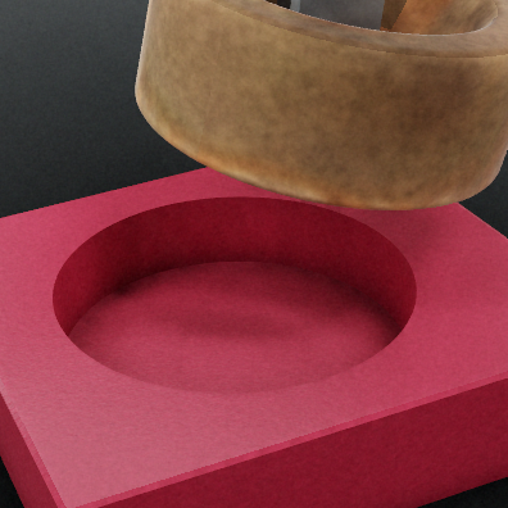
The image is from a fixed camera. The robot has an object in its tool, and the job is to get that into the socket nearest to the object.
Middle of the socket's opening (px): [231, 282]
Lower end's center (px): [314, 122]
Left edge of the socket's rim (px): [54, 283]
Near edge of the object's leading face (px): [321, 207]
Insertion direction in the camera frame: [0.08, 0.82, 0.56]
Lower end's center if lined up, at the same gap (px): [228, 155]
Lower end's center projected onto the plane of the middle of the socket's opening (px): [311, 247]

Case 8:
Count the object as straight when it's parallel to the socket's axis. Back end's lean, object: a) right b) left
a

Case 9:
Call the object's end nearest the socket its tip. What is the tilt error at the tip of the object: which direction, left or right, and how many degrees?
Left, 12°

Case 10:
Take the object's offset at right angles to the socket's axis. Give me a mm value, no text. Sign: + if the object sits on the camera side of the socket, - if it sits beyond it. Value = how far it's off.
-14.7

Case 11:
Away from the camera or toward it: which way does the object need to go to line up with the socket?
toward
